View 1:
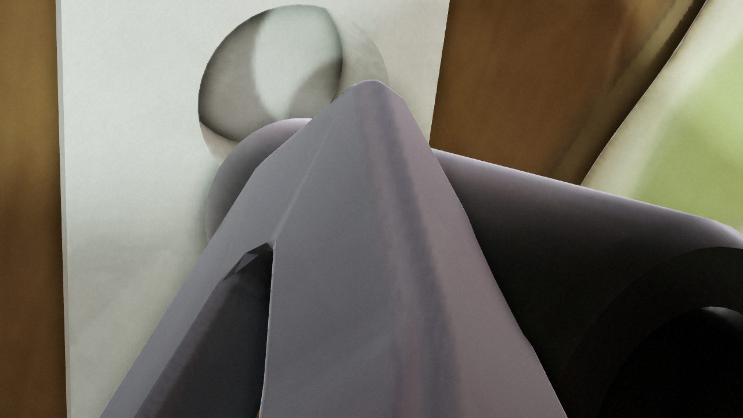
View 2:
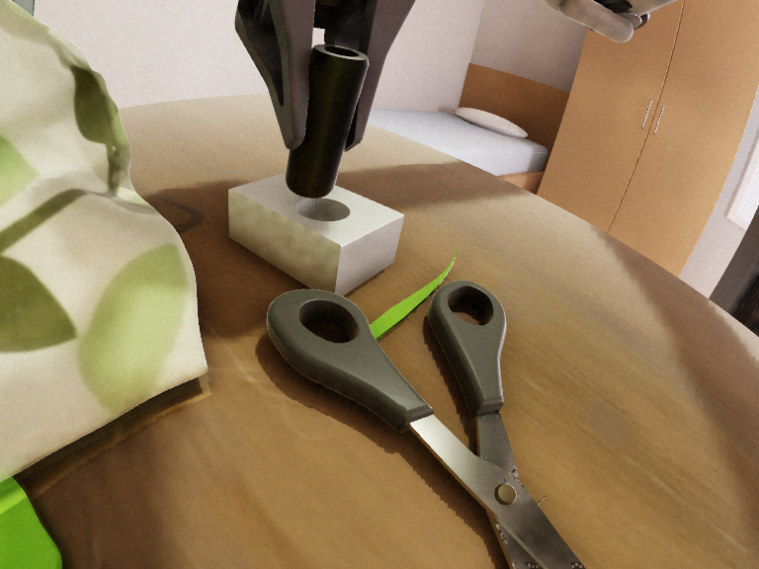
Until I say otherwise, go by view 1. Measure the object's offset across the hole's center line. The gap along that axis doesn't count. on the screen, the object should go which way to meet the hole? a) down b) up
b
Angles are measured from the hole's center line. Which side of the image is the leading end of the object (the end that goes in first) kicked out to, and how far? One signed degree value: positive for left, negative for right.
7°
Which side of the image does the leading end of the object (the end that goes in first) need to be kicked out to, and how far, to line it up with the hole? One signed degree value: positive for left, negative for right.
-7°
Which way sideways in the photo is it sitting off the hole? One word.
left
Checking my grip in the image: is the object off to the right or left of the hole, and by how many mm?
Left, 2.6 mm
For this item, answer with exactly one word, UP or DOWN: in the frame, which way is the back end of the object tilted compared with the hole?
UP
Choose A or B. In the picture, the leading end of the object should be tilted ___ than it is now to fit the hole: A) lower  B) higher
B
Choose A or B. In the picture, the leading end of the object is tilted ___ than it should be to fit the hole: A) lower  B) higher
A
